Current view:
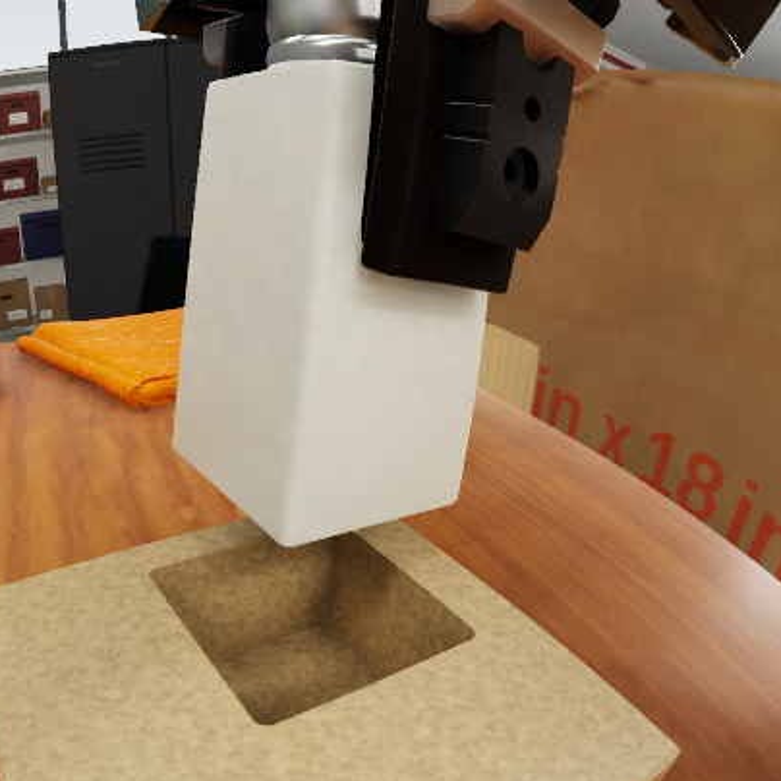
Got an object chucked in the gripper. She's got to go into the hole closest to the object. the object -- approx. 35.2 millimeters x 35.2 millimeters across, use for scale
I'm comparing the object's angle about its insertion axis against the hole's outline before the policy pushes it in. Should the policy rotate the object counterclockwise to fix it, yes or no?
No.
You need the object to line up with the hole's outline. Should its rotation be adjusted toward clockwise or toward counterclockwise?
It should be adjusted toward clockwise.
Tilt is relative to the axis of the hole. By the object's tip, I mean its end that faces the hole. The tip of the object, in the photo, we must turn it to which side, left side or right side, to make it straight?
right
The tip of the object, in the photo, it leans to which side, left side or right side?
left
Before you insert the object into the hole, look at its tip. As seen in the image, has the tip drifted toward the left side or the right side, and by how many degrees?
The left side, 4 degrees
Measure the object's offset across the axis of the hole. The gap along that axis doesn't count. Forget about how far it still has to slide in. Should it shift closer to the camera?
Yes
